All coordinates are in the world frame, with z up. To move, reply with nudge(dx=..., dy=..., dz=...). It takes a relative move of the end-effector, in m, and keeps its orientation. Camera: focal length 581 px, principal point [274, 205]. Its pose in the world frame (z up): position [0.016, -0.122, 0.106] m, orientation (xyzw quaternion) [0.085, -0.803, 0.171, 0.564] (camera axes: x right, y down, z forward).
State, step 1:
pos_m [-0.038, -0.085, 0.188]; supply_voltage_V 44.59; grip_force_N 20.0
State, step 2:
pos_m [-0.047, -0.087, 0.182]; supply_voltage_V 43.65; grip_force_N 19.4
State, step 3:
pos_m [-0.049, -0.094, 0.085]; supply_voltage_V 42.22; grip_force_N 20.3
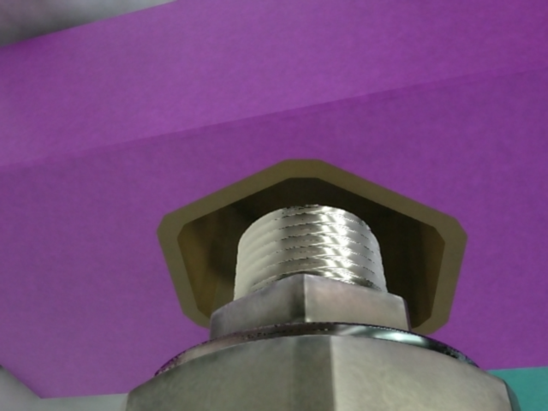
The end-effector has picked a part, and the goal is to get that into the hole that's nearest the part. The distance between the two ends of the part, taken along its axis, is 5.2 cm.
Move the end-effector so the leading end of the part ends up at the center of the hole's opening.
nudge(dx=-0.017, dy=0.000, dz=-0.005)
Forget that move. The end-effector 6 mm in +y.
nudge(dx=0.000, dy=0.006, dz=0.000)
